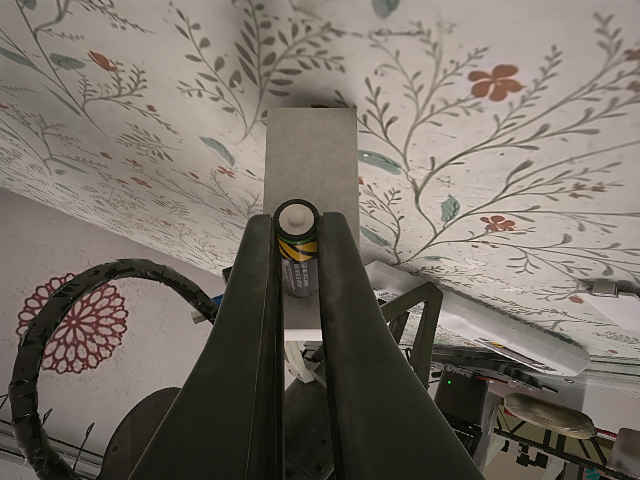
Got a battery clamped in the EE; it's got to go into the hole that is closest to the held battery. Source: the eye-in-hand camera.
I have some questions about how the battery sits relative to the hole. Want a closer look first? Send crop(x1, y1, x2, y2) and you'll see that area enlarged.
crop(220, 210, 360, 350)
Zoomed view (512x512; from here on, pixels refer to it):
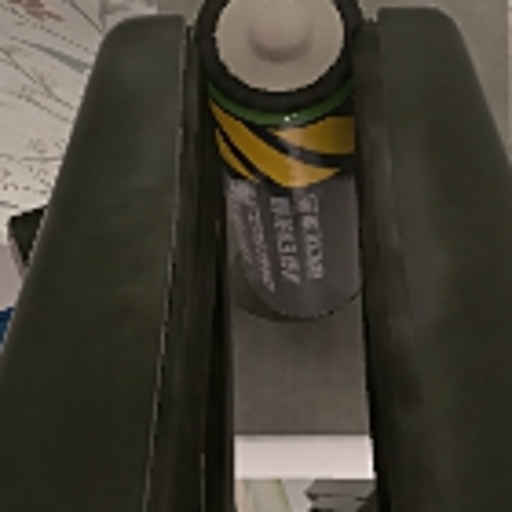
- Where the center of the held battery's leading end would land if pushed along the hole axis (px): [307, 262]
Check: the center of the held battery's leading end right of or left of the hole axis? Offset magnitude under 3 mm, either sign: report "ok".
ok
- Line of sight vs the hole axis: 13°
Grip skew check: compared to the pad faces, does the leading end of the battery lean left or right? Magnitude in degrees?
1° right
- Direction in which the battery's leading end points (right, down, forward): [0.00, 0.39, 0.92]
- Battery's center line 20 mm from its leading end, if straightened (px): [296, 201]
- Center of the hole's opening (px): [292, 230]
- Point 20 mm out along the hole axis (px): [279, 169]
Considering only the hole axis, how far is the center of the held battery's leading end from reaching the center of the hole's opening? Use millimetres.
Unclear when looking along the axis: about 0 to 11 mm. A look from the side would help.
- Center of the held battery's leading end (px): [306, 259]
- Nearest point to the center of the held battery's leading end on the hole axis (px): [291, 227]
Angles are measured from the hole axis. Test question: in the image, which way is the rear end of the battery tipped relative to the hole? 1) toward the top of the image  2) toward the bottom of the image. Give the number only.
1
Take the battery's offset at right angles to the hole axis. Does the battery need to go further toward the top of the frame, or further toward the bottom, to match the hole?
Further toward the top
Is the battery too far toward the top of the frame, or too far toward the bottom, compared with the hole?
Too far toward the bottom
